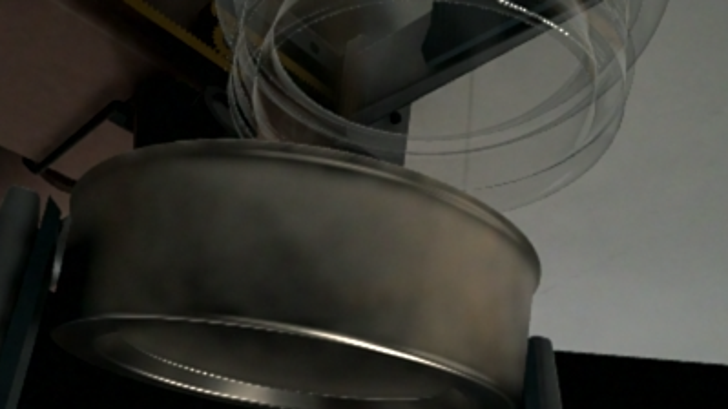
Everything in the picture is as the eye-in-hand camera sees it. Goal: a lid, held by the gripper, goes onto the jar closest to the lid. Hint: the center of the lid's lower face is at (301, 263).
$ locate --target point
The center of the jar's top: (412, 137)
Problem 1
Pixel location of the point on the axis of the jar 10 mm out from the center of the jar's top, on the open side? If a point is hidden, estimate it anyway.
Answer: (406, 192)
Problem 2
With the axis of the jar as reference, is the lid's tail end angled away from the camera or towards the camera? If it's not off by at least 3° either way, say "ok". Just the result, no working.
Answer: ok
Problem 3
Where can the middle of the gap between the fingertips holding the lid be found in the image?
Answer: (294, 305)
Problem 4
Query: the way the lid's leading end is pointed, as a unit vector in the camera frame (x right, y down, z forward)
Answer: [0.16, -0.95, 0.25]
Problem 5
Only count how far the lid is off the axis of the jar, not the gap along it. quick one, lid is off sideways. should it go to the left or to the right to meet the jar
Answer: to the right
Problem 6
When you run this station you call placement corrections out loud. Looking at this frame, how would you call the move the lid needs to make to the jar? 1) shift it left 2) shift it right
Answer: 2
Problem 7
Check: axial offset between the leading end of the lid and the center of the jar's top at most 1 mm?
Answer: no
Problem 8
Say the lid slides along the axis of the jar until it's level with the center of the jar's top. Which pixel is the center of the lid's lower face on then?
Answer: (320, 149)
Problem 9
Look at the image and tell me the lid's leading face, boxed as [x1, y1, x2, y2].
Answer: [71, 136, 541, 329]
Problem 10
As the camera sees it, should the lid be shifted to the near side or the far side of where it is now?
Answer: the near side
